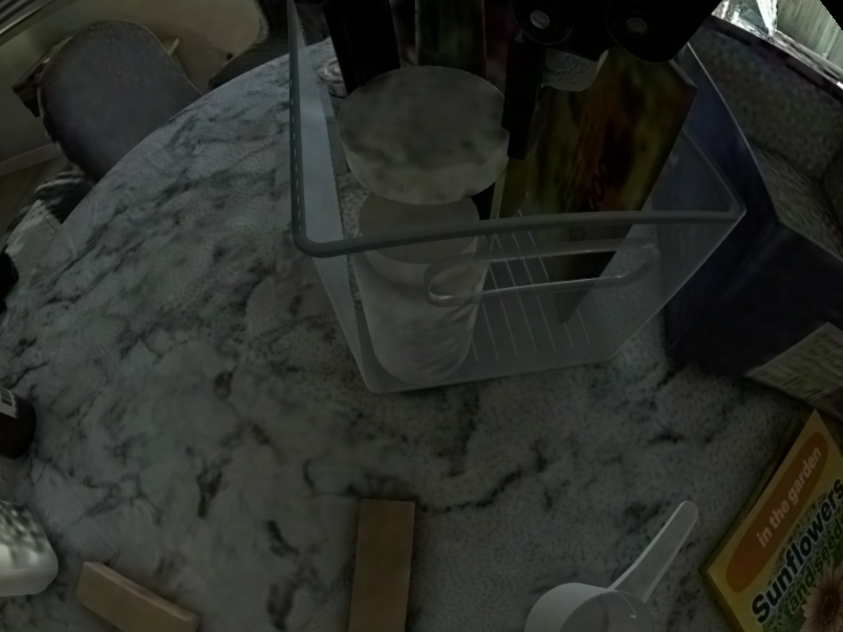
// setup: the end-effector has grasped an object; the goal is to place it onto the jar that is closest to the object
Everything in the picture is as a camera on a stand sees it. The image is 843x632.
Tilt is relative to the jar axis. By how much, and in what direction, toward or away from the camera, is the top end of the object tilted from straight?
5.1° toward the camera

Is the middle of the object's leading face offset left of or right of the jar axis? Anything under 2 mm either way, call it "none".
right

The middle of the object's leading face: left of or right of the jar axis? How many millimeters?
right, 3.3 mm

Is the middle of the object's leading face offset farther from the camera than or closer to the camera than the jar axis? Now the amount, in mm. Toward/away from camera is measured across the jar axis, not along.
farther, 2.3 mm
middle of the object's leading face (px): [426, 145]
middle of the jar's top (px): [418, 215]
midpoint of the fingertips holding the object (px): [446, 120]
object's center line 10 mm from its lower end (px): [424, 119]
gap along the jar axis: 28.9 mm
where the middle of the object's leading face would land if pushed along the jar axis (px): [428, 211]
